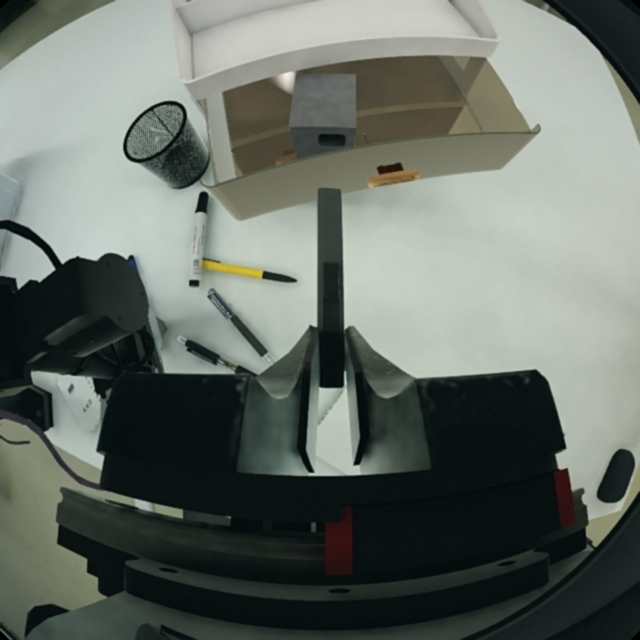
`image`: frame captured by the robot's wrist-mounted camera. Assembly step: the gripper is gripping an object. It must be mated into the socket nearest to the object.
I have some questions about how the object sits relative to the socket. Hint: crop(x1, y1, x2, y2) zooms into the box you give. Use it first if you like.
crop(220, 80, 470, 330)
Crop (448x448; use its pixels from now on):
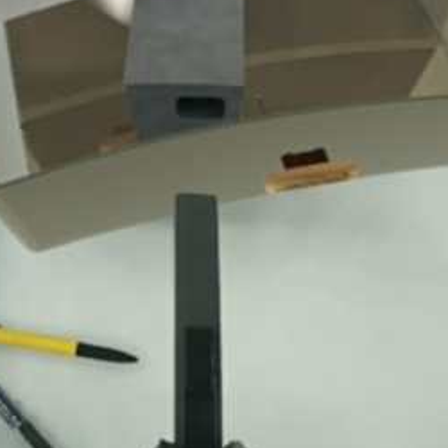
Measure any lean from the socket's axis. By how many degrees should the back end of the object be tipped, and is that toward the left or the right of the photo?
3°, toward the left.
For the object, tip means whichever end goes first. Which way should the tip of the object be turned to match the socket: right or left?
Right
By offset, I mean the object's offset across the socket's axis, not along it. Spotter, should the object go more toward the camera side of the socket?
No
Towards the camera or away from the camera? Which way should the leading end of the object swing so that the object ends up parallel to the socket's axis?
towards
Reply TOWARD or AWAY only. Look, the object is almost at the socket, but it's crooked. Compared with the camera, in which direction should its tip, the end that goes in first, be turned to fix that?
TOWARD
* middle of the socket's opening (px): (200, 108)
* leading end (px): (195, 198)
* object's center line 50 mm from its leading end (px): (196, 352)
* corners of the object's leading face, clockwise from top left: (175, 190), (217, 191), (214, 206), (173, 204)
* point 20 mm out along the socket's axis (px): (198, 154)
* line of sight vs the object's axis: 59 deg
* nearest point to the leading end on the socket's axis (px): (195, 210)
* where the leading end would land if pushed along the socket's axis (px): (200, 92)
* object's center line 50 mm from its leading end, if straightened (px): (187, 355)
